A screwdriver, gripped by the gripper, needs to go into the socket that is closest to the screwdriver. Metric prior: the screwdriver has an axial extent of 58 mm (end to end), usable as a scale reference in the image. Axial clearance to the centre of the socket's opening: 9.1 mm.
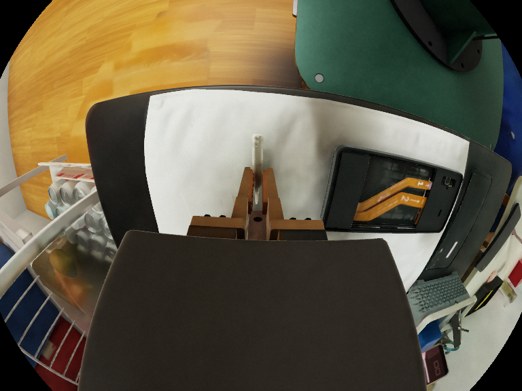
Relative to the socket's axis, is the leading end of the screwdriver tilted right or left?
left
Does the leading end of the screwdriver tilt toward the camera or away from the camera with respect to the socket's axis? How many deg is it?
toward, 16°
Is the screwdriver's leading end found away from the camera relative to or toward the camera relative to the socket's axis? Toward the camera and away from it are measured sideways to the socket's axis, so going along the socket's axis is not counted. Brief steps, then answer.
Leading end at (256,203), socket at (257,219)
Gap along the axis ≈ 9.1 mm
Pushed straight in, it lands at (257,210)
Its miss has a component of 8.8 px away from the camera
Scale that way ≈ 0.97 px/mm
Offset = 8.8 / 0.97 = 9.1 mm
So: away
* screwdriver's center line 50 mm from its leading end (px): (257,145)
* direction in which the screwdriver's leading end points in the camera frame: [-0.03, 0.84, 0.54]
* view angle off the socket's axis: 34°
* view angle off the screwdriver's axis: 55°
